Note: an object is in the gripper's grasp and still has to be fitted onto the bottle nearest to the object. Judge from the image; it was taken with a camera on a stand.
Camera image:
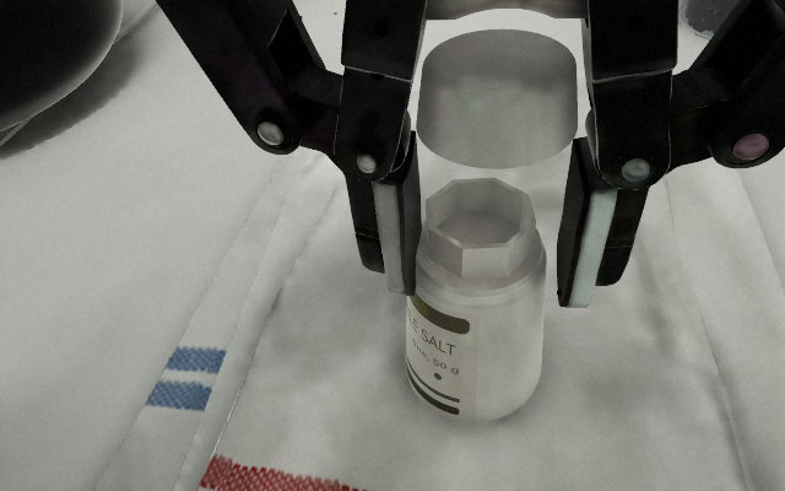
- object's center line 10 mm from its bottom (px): [498, 75]
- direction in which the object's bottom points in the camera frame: [0.07, 0.73, 0.68]
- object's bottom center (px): [495, 120]
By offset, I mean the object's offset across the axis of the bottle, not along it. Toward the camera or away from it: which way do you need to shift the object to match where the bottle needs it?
Away
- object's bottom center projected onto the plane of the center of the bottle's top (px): [487, 225]
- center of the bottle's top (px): [479, 211]
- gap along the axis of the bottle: 29 mm
